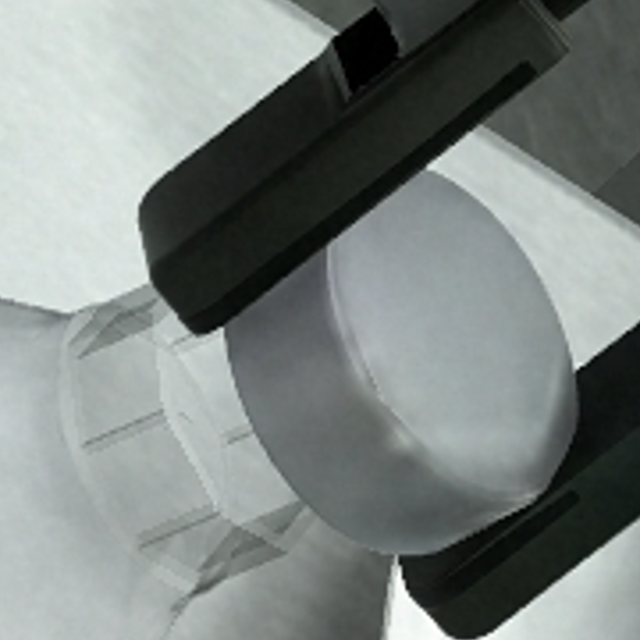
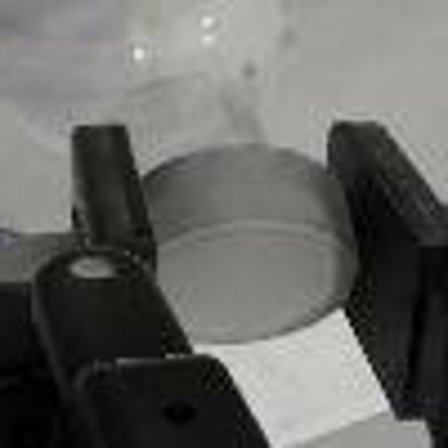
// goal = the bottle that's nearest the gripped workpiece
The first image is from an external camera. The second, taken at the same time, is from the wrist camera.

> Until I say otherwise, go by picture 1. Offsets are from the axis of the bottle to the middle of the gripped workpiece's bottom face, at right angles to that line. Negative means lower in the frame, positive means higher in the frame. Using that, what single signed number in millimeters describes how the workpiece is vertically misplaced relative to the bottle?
-2 mm
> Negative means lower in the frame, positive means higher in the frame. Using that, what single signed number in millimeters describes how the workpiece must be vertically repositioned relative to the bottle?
+2 mm
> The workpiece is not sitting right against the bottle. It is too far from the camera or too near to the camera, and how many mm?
Too far from the camera, by 4 mm.
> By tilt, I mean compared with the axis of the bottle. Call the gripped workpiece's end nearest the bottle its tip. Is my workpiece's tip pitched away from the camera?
Yes.
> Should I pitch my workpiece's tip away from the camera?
No.
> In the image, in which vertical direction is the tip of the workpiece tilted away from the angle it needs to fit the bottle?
Down
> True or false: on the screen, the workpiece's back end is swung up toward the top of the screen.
True
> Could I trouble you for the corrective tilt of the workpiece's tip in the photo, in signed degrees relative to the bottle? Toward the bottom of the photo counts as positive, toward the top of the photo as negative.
-3.8°
